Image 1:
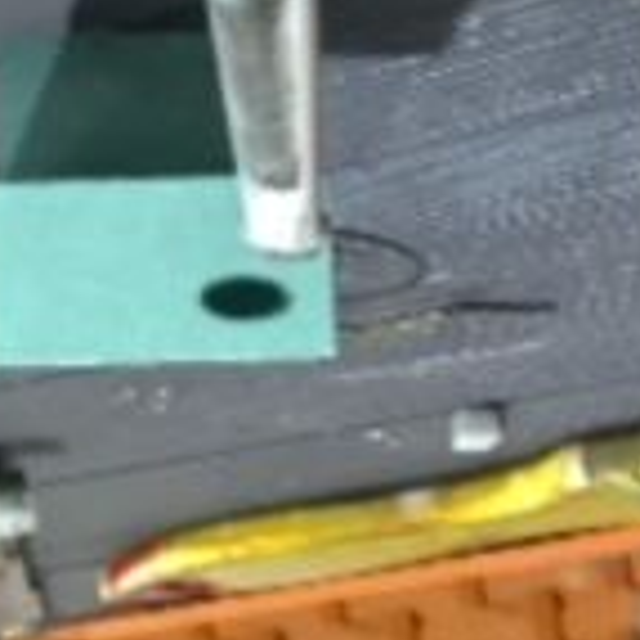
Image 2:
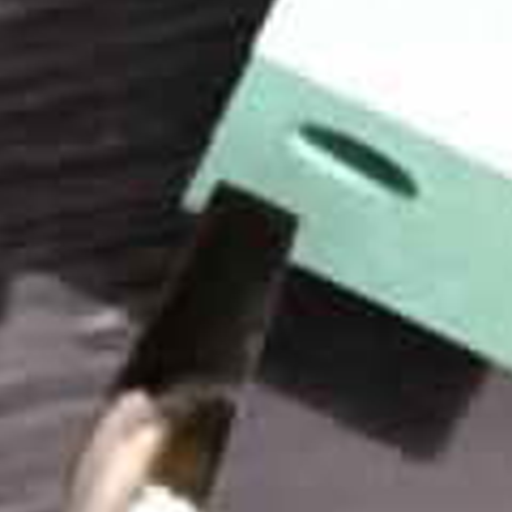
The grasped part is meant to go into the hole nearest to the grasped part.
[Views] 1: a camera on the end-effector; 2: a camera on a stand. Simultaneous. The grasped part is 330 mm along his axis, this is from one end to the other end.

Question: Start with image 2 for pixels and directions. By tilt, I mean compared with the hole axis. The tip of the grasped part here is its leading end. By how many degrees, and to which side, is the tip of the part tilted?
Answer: 3.2° to the left
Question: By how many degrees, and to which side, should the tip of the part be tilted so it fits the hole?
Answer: 3.2° to the right
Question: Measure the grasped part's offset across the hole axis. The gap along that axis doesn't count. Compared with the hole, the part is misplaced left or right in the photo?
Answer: Left
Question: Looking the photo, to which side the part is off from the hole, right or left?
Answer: Left
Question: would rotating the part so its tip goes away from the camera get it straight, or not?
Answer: yes
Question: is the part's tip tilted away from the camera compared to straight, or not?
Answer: no
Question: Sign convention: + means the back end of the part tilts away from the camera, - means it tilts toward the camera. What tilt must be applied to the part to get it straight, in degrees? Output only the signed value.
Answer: -6.0
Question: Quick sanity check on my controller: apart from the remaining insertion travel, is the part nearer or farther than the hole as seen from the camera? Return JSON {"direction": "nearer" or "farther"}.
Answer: {"direction": "farther"}
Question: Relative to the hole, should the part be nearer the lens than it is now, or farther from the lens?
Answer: Nearer
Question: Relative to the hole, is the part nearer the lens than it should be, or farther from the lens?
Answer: Farther
